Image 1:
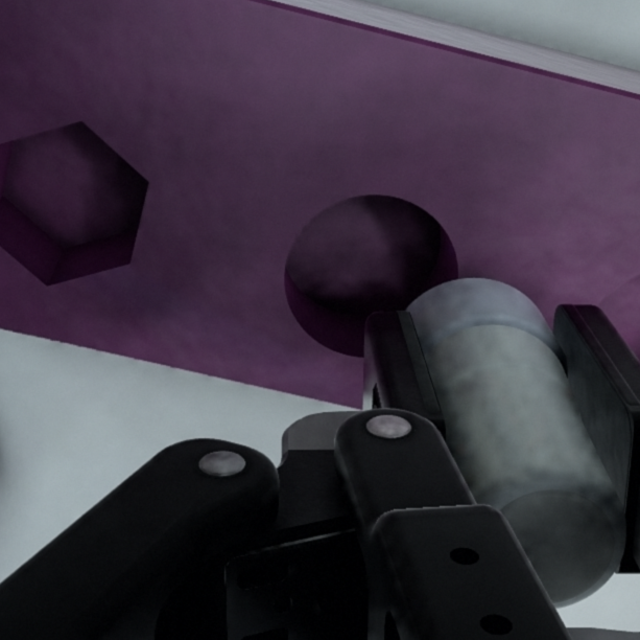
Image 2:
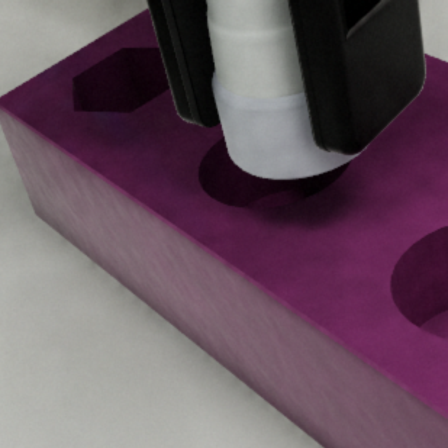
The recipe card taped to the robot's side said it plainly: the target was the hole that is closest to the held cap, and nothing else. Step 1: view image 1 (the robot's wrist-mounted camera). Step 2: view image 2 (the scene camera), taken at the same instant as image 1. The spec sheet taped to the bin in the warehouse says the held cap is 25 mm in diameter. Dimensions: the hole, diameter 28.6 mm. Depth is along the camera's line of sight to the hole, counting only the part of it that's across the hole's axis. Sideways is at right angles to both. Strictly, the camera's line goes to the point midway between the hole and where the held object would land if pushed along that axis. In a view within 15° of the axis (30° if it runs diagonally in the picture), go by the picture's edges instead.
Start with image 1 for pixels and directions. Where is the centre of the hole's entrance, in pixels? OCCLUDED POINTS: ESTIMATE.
[371, 278]
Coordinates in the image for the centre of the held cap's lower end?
[468, 351]
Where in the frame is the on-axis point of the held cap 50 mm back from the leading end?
[544, 540]
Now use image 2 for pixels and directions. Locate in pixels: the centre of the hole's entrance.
[274, 159]
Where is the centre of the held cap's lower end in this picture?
[302, 134]
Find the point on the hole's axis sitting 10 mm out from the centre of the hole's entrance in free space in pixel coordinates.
[265, 115]
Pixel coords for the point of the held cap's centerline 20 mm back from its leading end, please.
[282, 30]
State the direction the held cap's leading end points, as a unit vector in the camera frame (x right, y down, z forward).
[0.34, 0.70, 0.63]
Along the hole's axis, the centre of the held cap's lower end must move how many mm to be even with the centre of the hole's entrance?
13.9 mm
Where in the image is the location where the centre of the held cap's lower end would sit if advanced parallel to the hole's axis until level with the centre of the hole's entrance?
[314, 198]
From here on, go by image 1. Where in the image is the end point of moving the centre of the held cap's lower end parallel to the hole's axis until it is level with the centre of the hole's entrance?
[453, 316]
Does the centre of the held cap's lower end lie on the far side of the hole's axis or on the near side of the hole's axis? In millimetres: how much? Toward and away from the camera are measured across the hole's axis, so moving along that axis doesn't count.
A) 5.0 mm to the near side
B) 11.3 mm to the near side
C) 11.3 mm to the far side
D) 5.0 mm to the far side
C
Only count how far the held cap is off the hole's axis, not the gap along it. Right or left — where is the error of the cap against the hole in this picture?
Right
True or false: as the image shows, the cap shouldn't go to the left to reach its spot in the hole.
False
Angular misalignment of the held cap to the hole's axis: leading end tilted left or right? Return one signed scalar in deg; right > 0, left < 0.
0.6
